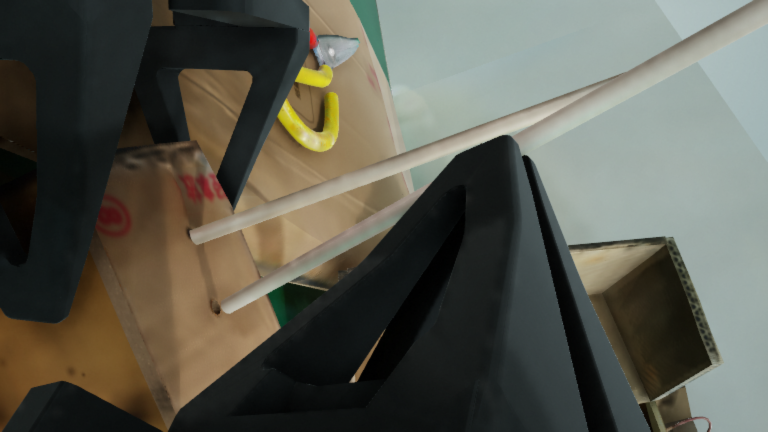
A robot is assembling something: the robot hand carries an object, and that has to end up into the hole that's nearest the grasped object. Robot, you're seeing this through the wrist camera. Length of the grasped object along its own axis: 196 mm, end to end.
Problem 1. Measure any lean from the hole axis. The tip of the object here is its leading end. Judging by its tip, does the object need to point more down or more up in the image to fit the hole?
up
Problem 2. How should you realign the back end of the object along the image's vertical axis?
Tilt it down
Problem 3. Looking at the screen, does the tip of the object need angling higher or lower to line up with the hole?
Higher
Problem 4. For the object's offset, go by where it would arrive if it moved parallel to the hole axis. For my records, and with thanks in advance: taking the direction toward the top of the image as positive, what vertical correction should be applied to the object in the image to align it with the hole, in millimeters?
+0.8 mm
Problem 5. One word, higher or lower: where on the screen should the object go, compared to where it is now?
higher
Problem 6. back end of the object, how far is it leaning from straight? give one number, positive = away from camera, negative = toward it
-20.7°
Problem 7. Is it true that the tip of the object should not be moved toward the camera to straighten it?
No
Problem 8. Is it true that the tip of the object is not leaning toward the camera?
Yes
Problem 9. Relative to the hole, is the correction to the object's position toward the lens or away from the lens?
Away from the lens
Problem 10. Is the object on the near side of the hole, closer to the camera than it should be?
Yes
